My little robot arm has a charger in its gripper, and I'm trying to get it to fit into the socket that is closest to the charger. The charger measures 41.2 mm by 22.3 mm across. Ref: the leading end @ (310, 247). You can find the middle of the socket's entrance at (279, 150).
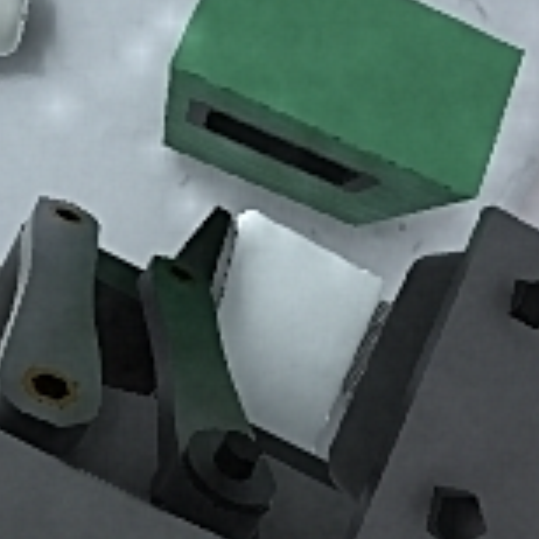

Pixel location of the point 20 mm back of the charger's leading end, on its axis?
(277, 316)
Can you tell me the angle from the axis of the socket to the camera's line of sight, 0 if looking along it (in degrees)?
76.7
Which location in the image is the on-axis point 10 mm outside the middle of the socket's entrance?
(265, 184)
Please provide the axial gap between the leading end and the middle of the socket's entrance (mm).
19.8
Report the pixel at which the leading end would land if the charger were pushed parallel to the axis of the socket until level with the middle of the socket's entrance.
(336, 180)
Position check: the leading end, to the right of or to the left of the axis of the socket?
Right
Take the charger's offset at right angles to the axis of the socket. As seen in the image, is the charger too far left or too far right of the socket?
Too far right
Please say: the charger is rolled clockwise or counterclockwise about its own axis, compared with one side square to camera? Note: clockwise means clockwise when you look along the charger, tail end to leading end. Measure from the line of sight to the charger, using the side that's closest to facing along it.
Clockwise
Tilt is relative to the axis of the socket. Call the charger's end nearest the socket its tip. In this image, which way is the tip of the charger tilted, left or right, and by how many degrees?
Right, 5.2 degrees
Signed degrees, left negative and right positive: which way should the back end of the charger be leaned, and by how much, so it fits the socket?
+5.2°
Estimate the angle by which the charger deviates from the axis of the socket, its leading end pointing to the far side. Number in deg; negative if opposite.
2.5
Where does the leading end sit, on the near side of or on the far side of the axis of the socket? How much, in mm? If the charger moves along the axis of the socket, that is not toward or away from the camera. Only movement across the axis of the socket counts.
Unclear from this view: probably between 2.0 mm to the near side and 15.0 mm to the far side. I'd look again from closer, or from another side.
